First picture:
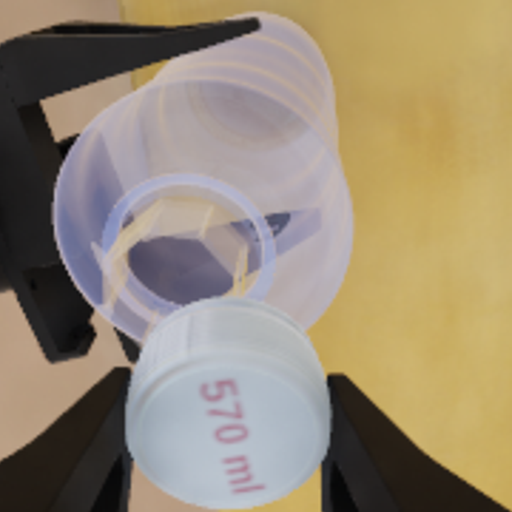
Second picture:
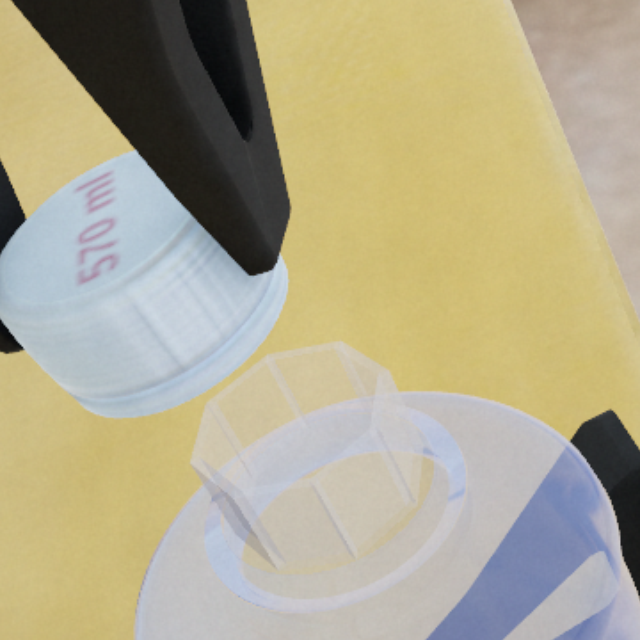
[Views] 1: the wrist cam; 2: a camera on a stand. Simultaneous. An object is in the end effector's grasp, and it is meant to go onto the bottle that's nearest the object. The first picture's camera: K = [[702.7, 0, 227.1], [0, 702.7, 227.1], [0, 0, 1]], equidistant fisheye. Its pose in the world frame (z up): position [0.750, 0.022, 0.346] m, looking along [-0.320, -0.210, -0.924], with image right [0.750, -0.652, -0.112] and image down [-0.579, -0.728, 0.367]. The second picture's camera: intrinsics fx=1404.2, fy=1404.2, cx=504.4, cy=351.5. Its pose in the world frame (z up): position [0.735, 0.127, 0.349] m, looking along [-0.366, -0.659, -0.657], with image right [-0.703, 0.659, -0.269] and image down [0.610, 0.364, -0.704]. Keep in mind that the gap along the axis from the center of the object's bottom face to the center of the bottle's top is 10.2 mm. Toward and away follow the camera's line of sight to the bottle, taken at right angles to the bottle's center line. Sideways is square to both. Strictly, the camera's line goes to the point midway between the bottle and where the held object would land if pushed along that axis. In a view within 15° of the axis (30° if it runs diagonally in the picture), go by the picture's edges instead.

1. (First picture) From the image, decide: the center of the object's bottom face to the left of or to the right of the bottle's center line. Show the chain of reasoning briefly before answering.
Leading end at (228, 374), bottle at (170, 294)
Gap along the axis ≈ 10.2 mm
Pushed straight on, it lands at (234, 345)
Its miss has a component of 75.8 px right
Scale that way ≈ 5.34 px/mm
Offset = 75.8 / 5.34 = 14.2 mm
So: Right
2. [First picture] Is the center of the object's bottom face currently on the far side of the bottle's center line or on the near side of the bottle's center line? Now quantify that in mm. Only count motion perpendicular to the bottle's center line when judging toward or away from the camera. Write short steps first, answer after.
The first picture: leading end at (228, 374), bottle at (170, 294)
The second picture: leading end at (180, 327), bottle at (289, 415)
Let g be the gap along the axis, d the offset away from the first picture's camera, and s the offset to the right in the first picture
s ≈ 14.2 mm
In the first picture it looks 9.4 mm out along the axis: 0.49 g + 0.87 d - 0.1 s = 9.4
In the second picture it looks 16.9 mm out along the axis: 0.77 g + 0.5 d + 0.4 s = 16.9
Solving: g = 10.2 mm, d = 6.7 mm
So: 6.7 mm to the far side
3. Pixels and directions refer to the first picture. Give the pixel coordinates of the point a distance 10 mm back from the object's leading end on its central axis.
(228, 408)
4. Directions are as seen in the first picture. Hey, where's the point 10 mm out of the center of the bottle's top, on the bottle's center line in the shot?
(160, 320)
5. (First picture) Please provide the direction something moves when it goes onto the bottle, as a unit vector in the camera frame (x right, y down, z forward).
[0.11, -0.37, 0.92]
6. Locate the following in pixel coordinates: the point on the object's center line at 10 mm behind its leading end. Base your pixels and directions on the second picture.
(139, 272)
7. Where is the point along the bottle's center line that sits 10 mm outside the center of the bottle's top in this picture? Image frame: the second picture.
(259, 361)
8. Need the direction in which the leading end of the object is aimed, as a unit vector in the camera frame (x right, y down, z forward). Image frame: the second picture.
[0.37, 0.68, 0.64]
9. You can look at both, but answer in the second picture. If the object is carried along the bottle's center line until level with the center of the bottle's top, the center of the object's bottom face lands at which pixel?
(212, 381)
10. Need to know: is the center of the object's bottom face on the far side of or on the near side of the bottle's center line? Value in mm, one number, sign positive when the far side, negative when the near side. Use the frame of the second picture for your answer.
14.3
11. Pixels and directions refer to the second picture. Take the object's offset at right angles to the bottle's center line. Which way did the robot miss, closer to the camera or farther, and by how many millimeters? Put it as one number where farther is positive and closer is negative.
+14.3 mm
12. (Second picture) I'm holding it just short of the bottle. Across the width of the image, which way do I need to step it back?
To the right.
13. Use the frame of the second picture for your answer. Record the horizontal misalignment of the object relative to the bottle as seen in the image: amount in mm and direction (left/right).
6.5 mm left
